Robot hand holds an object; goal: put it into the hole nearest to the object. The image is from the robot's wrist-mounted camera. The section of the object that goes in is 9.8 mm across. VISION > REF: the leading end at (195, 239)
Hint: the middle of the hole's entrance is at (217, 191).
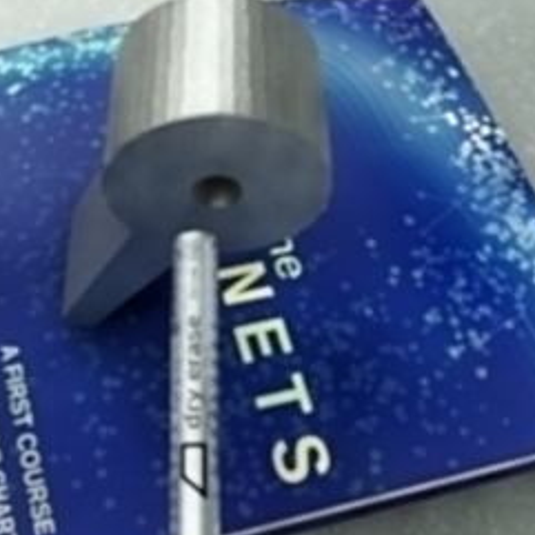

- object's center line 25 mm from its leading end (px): (194, 345)
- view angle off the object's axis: 63 degrees
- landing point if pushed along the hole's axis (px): (196, 192)
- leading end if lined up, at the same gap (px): (217, 239)
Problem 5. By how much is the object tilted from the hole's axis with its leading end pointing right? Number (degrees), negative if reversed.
0
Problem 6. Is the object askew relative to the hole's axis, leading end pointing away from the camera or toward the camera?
toward
